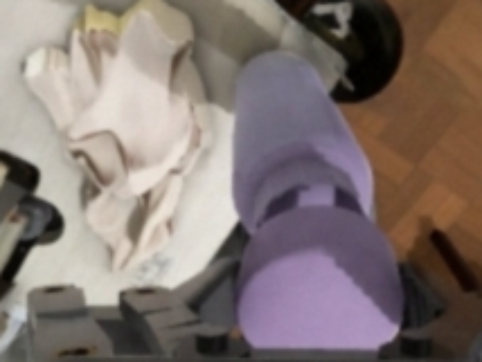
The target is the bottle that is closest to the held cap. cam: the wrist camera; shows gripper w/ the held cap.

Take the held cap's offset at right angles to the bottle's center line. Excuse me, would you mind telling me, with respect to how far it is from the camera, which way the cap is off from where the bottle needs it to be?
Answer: Too near the camera

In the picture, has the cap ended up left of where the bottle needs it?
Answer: Yes

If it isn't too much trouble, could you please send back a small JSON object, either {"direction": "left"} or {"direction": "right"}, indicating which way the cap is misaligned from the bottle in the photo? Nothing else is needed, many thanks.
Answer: {"direction": "left"}

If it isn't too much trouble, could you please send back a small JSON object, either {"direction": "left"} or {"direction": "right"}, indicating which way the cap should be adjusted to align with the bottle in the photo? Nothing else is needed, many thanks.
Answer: {"direction": "right"}

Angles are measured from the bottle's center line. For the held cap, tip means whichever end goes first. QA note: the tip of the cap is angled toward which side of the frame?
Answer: Right
